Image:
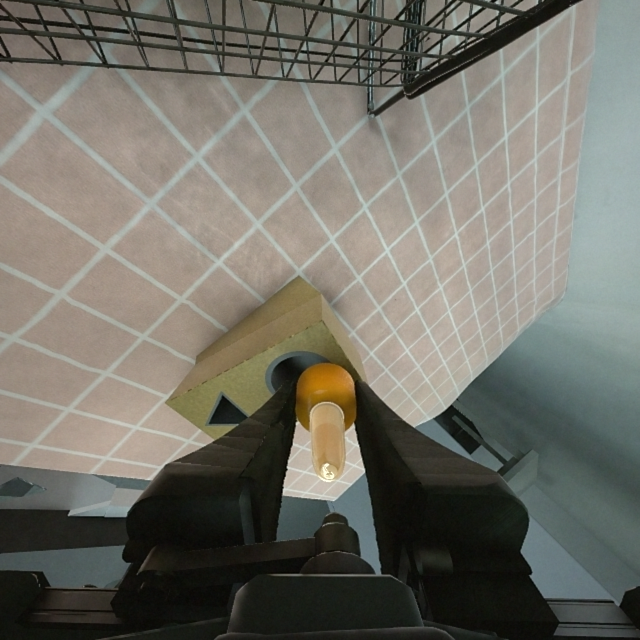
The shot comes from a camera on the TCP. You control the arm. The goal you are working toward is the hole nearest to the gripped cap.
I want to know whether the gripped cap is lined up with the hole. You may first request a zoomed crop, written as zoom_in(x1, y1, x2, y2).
zoom_in(180, 310, 400, 530)
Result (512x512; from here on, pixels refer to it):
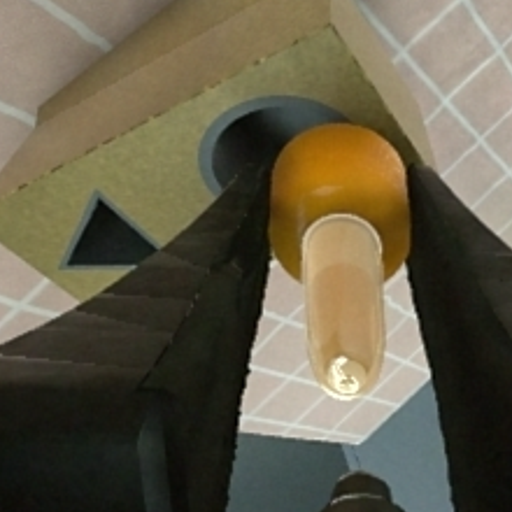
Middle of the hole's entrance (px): (284, 165)
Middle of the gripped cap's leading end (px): (338, 182)
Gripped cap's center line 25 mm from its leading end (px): (342, 257)
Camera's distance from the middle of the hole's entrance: 12.9 cm
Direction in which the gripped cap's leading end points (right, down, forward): [-0.01, -0.27, 0.96]
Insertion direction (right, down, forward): [-0.01, -0.46, 0.89]
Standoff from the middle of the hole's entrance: 7 mm
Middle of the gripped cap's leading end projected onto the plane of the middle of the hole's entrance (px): (337, 162)
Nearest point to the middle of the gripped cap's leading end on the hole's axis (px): (282, 184)
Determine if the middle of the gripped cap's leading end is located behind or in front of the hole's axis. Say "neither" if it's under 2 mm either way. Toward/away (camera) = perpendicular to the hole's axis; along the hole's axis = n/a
neither
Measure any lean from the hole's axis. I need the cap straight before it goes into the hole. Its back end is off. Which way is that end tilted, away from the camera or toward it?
Toward the camera.
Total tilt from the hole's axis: 12 deg
